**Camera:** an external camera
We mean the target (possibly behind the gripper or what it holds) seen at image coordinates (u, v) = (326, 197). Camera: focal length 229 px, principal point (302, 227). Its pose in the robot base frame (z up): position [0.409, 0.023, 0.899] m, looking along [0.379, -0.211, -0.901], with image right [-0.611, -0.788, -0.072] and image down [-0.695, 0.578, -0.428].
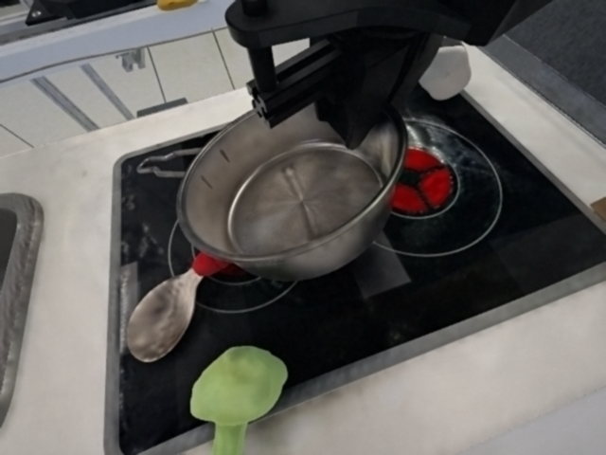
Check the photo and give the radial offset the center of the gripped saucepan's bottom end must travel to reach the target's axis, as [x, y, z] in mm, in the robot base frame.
[5.3, -21.8, 0.0]
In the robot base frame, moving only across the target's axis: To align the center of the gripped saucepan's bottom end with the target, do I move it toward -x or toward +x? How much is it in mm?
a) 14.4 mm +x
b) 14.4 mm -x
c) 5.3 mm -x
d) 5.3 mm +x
d
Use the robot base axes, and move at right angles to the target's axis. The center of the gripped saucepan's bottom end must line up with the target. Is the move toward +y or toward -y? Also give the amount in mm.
21.8 mm -y
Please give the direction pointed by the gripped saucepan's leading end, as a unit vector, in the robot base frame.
[-0.26, -0.08, -0.96]
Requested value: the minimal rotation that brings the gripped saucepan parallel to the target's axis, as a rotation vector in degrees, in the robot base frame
[5, -15, 0]
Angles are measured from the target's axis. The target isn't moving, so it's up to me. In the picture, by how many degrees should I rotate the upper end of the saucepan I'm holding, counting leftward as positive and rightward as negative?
-13°
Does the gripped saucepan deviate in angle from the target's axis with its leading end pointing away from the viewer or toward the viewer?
toward
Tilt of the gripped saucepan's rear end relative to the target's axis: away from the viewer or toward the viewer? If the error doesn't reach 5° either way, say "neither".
away
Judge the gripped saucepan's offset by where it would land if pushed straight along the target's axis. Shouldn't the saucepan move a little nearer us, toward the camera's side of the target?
No
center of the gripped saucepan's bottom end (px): (302, 201)
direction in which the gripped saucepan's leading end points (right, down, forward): [0.30, 0.54, 0.79]
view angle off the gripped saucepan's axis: 44°
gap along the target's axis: 24.3 mm
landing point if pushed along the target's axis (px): (305, 222)
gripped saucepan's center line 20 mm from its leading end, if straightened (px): (298, 177)
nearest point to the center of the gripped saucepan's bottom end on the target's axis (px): (327, 173)
